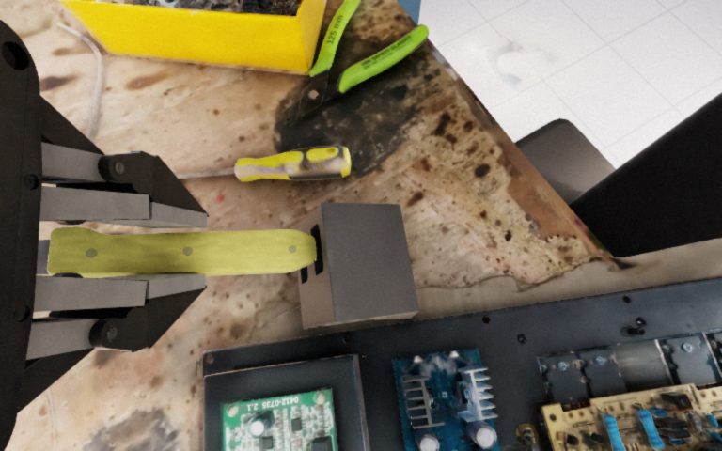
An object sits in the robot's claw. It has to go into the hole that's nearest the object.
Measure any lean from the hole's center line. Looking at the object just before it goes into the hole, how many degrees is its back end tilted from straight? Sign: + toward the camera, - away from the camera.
-2°

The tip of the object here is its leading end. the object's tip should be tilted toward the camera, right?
no
